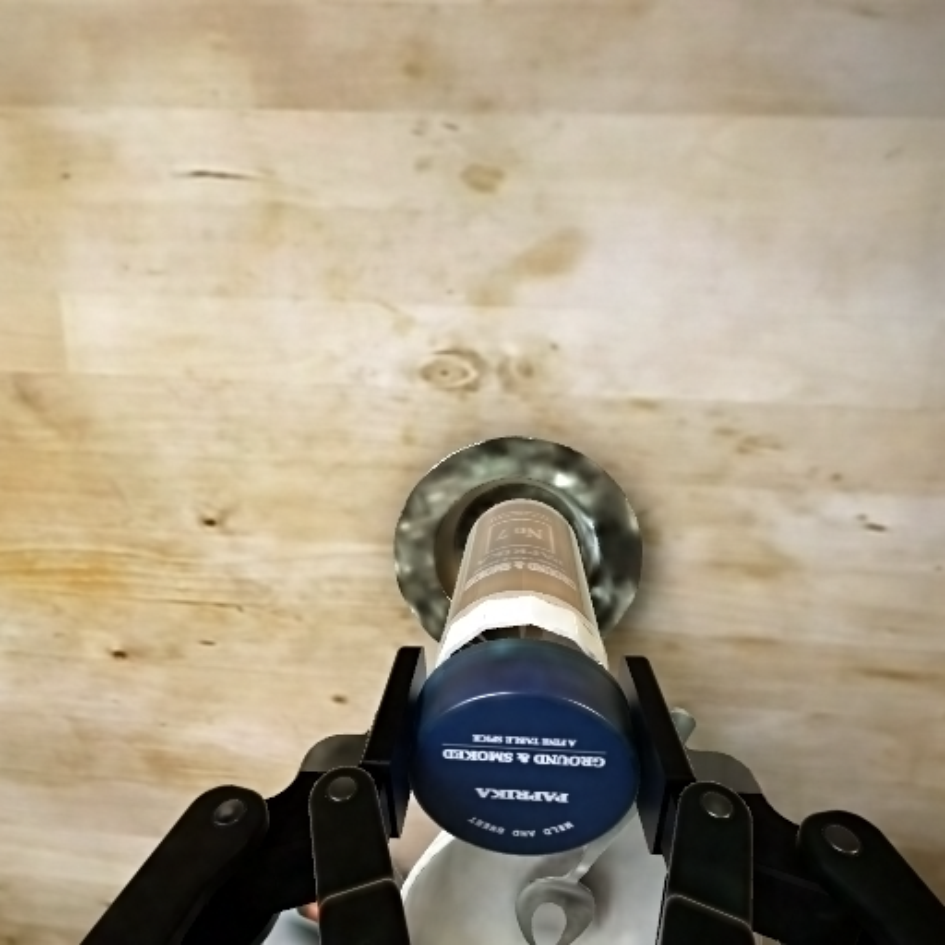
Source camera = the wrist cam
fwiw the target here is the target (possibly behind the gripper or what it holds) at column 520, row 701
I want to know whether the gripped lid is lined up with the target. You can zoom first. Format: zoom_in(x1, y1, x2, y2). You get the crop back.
zoom_in(310, 550, 640, 880)
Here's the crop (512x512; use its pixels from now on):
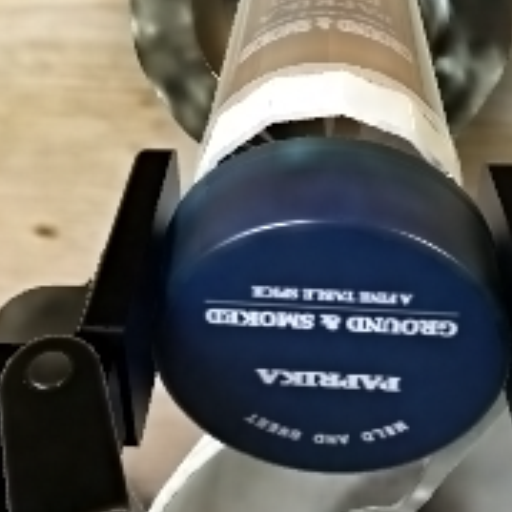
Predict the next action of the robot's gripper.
Tilt the gripped lid's rear end 10° nearer to the camera, pivoting on its leading end. Shift the gripped lid 1.8 mm nearer to the camera. Then push it straight on.
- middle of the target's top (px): (326, 234)
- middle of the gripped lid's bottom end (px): (327, 268)
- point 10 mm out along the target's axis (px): (327, 274)
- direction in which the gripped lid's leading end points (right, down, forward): [0.07, -0.40, 0.91]
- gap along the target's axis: 6.2 mm
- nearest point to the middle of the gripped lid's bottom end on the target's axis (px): (327, 258)
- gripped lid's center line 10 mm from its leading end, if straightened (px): (328, 313)
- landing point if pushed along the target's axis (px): (327, 244)
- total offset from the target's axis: 1.8 mm
